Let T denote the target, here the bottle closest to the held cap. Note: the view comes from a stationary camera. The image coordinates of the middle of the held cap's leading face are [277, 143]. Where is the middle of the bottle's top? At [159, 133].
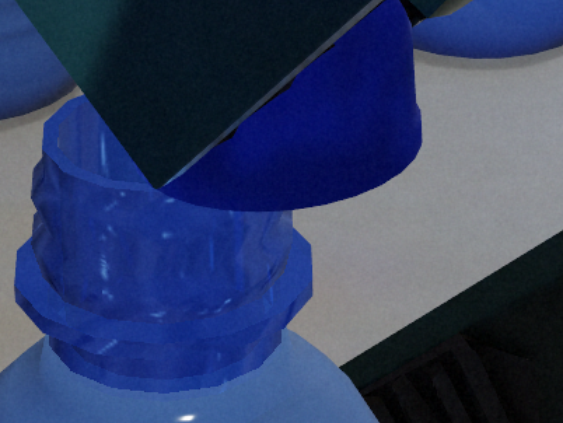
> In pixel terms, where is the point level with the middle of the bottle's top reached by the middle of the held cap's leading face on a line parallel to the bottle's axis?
[277, 168]
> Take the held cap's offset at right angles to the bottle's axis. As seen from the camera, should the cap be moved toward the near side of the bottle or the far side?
far
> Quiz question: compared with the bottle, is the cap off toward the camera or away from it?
Toward it
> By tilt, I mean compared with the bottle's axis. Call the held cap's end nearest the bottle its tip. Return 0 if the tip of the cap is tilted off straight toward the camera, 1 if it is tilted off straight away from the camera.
0
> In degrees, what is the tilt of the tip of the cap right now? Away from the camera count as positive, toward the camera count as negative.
-2.2°
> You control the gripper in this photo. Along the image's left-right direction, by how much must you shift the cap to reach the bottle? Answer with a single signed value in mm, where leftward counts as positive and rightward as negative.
+12 mm
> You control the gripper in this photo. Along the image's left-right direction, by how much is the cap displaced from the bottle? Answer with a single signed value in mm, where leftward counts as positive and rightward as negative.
-12 mm
